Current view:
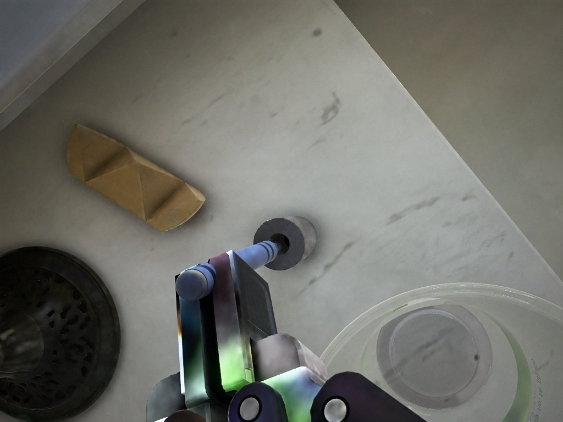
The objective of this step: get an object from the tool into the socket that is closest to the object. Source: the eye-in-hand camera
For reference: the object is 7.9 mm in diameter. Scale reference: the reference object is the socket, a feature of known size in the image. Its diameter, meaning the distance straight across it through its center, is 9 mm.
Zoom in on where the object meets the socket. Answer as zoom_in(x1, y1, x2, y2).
zoom_in(220, 190, 320, 290)
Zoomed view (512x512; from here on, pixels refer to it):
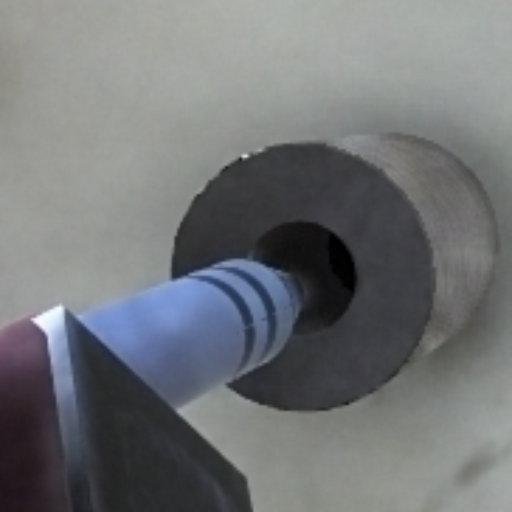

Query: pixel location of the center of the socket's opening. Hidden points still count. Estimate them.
(300, 277)

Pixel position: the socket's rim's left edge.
(244, 277)

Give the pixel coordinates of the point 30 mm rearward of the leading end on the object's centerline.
(170, 345)

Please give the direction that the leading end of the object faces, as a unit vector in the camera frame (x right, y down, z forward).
[0.24, -0.04, 0.97]

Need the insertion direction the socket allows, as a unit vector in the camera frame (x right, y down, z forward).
[0.18, -0.01, 0.98]

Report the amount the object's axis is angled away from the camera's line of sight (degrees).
16 deg

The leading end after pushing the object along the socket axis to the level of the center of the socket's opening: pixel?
(300, 288)

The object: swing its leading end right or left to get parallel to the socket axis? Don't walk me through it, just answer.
Left

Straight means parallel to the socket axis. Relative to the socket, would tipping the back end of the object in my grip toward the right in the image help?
Yes

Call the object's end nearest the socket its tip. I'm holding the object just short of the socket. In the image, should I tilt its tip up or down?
Down

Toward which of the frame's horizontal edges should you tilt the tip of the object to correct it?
Toward the bottom edge

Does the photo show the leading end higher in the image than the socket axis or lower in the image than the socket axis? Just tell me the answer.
Lower

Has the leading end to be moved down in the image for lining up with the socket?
No
